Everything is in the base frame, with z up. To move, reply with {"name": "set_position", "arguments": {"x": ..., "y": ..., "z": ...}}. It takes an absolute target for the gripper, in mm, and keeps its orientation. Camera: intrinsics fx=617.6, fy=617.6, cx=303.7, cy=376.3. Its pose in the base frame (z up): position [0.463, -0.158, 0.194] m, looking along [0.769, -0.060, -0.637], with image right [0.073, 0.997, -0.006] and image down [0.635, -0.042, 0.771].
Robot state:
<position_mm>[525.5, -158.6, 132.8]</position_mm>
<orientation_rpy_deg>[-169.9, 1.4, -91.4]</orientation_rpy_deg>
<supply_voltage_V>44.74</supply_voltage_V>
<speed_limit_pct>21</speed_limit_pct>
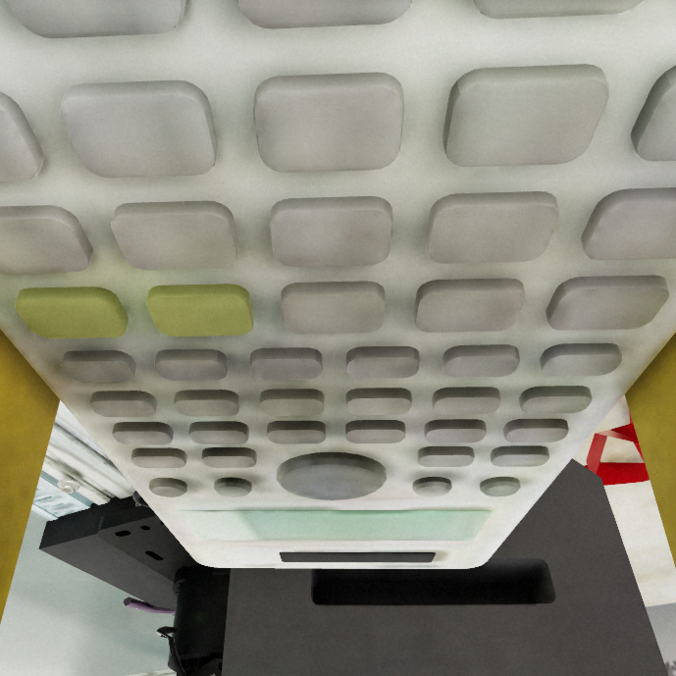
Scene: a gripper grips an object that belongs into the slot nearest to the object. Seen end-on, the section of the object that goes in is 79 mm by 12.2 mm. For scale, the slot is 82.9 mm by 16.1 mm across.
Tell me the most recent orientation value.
[-169.9, 1.4, -91.4]
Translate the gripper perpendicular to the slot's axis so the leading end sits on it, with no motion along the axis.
{"name": "set_position", "arguments": {"x": 526.7, "y": -126.3, "z": 124.4}}
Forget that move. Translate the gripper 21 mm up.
{"name": "set_position", "arguments": {"x": 525.5, "y": -158.6, "z": 153.8}}
